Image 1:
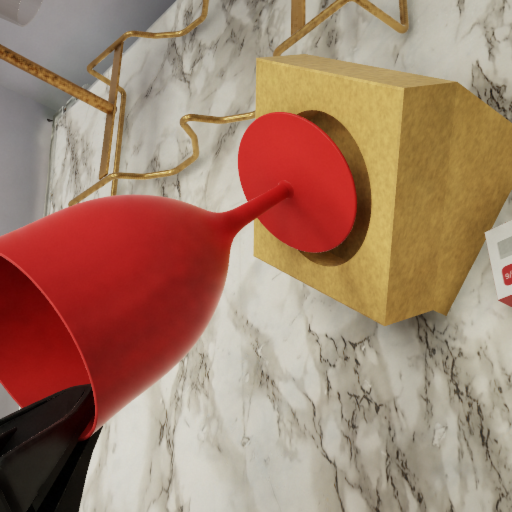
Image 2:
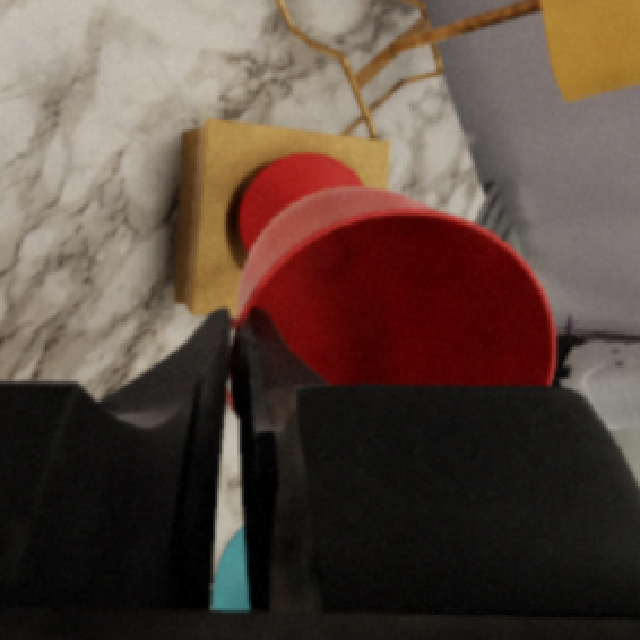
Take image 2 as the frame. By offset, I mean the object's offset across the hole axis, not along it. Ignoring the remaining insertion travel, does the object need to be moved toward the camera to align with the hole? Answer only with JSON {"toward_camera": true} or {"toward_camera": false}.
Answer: {"toward_camera": true}
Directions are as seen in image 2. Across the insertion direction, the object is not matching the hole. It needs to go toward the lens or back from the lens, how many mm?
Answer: Toward the lens, 4 mm.
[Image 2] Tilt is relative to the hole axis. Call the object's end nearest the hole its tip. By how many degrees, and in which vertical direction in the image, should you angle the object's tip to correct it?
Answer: 13° down
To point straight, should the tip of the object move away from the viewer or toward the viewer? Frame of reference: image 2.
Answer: toward
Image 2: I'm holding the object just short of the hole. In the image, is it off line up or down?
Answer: up
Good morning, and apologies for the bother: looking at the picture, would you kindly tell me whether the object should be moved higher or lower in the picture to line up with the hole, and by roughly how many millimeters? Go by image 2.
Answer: Lower, by 4 mm
